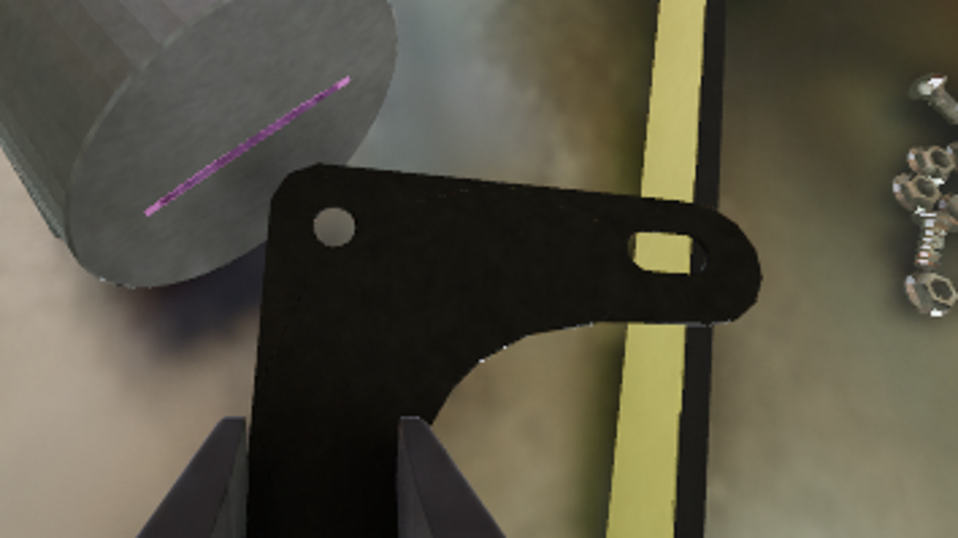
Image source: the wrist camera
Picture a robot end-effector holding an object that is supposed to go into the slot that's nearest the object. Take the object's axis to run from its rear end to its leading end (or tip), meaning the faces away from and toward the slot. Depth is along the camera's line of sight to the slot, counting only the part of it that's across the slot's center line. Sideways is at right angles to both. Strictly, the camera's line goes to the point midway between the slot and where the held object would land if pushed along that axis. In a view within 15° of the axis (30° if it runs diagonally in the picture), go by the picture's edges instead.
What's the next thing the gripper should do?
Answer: Tilt the object's rear end 8.8° toward the viewer, pivoting on its leading end. Then guide it straight in.
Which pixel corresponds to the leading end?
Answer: (287, 174)
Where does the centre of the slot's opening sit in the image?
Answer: (253, 140)
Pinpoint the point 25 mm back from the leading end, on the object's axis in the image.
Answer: (394, 293)
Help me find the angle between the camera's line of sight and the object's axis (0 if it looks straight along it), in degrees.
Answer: 70.6
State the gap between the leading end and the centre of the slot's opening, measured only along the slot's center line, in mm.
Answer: 9.3
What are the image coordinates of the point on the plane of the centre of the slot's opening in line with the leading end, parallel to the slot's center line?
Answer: (254, 138)
